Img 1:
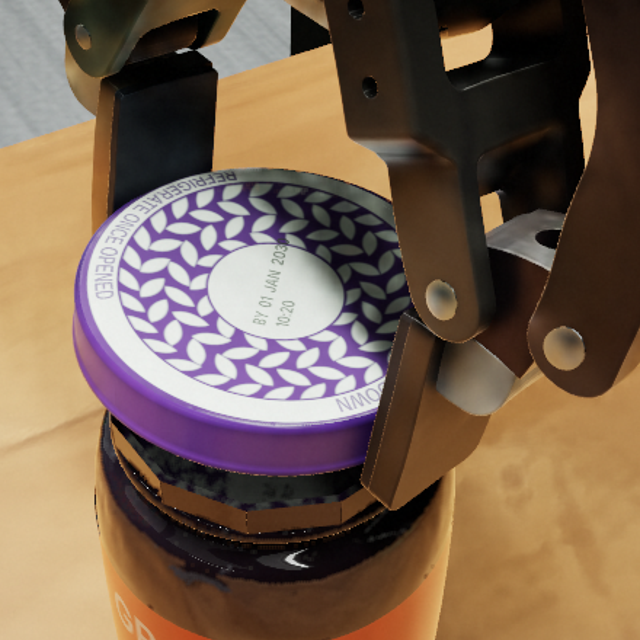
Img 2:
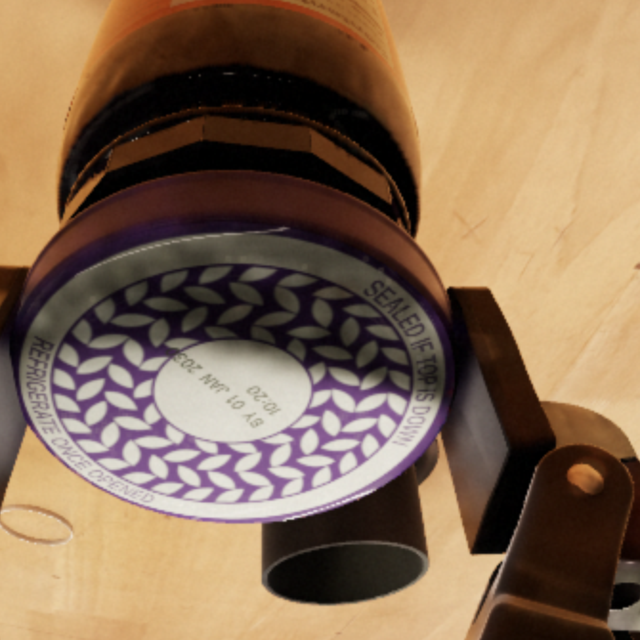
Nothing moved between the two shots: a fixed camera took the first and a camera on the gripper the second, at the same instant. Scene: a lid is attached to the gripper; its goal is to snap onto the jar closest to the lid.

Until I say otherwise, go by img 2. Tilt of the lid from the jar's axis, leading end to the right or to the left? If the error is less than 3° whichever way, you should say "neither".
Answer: neither

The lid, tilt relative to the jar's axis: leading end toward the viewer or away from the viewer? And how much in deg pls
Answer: Away, 6°

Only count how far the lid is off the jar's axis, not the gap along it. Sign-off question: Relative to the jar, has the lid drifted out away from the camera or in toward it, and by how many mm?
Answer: Out away from the camera, 0.8 mm

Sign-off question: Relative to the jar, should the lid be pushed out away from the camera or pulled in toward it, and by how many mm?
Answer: In toward the camera, 0.8 mm

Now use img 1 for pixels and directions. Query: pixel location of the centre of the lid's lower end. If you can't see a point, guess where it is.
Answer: (273, 326)

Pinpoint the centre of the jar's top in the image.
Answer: (275, 372)

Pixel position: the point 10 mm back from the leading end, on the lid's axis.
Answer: (277, 282)

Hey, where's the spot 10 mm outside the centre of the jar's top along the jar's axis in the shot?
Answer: (275, 334)

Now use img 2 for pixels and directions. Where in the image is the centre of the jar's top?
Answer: (234, 291)

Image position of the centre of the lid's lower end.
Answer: (234, 355)

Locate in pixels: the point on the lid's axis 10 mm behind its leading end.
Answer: (232, 402)

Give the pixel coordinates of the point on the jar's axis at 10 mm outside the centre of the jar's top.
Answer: (231, 336)

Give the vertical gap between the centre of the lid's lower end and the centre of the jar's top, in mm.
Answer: 13.2 mm

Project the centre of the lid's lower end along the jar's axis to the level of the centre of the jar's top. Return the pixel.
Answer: (237, 294)

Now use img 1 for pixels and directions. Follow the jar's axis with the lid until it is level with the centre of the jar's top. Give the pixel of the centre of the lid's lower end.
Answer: (274, 376)

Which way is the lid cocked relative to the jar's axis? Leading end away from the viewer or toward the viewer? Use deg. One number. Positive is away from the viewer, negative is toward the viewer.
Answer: -3

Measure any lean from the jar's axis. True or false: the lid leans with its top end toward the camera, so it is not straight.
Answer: False

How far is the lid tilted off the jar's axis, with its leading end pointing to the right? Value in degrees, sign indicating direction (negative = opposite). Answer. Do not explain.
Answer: -5

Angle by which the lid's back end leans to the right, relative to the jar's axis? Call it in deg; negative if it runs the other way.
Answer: 5
